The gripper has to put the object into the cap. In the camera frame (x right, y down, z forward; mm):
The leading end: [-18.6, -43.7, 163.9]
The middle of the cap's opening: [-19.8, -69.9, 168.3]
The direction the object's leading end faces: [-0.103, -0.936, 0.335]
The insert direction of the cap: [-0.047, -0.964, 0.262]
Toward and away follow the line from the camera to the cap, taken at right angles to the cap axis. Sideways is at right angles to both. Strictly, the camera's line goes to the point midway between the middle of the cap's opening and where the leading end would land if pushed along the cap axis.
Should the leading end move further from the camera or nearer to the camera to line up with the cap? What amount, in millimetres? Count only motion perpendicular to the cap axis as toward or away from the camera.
Nearer, 2.6 mm
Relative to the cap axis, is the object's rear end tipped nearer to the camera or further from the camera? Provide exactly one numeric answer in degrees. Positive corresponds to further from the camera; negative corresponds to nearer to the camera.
-5
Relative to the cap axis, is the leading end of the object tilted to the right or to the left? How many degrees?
Left, 3°
